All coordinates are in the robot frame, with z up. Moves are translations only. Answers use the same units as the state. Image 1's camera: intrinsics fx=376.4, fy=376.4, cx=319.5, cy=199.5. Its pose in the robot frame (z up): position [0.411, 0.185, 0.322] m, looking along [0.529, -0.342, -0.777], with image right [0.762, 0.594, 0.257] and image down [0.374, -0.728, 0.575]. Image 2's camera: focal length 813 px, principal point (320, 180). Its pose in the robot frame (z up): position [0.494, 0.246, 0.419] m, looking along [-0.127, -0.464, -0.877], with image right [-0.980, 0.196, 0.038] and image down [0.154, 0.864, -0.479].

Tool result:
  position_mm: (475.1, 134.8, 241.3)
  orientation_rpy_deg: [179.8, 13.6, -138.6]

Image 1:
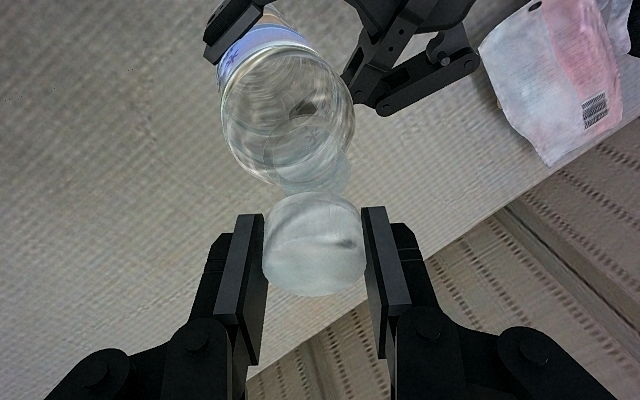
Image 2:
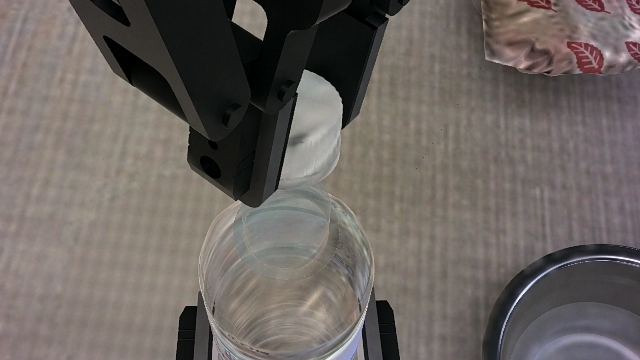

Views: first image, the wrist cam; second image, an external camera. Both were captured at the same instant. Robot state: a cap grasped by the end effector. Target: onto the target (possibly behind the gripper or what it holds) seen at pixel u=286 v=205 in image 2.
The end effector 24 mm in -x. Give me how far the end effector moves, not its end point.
(-24.0, 0.0, 0.0)
